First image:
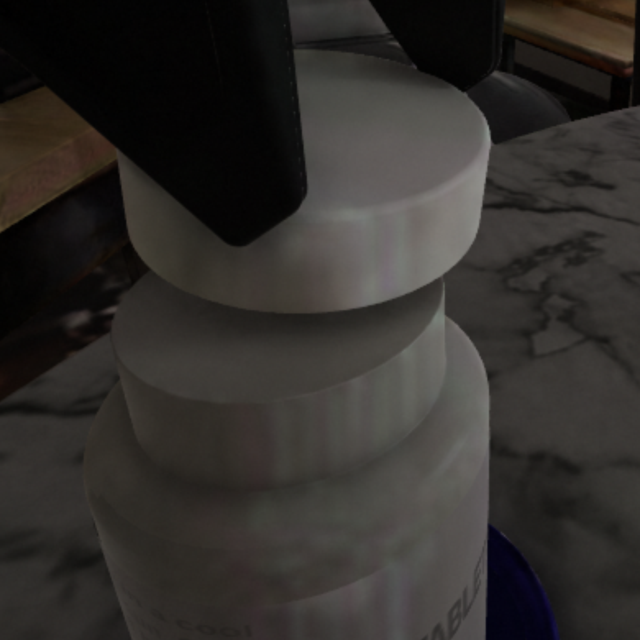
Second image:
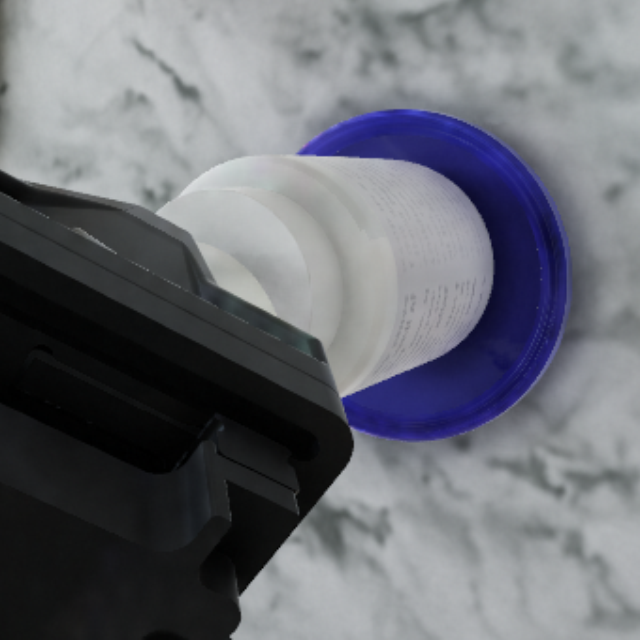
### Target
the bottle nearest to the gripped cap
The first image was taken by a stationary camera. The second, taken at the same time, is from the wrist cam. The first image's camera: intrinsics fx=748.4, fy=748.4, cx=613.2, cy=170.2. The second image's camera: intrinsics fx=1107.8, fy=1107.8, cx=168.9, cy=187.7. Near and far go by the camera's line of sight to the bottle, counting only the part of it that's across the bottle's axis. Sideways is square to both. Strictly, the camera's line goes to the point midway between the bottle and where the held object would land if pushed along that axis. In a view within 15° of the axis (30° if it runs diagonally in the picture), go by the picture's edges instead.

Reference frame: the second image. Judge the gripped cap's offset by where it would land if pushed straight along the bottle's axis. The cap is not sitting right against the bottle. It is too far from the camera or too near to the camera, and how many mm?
Too far from the camera, by 7.6 mm.

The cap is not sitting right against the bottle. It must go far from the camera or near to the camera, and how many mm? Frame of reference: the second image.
Near to the camera, by 7.6 mm.

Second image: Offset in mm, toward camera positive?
-7.6 mm

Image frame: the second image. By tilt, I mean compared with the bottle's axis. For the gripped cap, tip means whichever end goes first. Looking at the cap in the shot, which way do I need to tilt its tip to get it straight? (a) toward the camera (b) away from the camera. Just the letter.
b

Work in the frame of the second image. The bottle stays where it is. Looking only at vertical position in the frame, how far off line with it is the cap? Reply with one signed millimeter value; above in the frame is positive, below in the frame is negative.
-11.3 mm

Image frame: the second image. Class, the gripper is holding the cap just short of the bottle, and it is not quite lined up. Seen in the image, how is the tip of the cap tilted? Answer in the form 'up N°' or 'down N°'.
down 6°

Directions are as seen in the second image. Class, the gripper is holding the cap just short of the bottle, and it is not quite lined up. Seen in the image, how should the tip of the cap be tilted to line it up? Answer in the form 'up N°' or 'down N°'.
up 6°

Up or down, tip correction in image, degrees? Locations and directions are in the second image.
Up 6°
